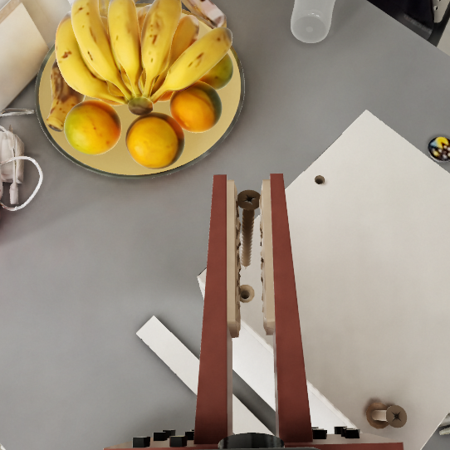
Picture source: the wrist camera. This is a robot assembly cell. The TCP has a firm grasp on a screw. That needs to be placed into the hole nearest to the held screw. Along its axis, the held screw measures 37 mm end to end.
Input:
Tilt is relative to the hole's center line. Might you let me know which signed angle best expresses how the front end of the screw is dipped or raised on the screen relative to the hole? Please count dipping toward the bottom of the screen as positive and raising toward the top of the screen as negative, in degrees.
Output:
+17°
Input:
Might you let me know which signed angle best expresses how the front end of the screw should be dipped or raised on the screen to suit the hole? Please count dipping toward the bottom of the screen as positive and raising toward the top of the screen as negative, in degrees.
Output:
-17°
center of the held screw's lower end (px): (245, 269)
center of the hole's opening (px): (245, 293)
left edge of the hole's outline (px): (237, 293)
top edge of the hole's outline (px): (245, 285)
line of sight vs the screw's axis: 33°
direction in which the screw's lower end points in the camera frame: [-0.05, 0.59, 0.80]
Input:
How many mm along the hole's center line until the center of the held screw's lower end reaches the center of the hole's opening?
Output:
Can't tell exactly from nearly end-on: about 32 to 53 mm. A side view would settle it.
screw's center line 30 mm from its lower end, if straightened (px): (246, 241)
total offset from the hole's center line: 0.6 mm
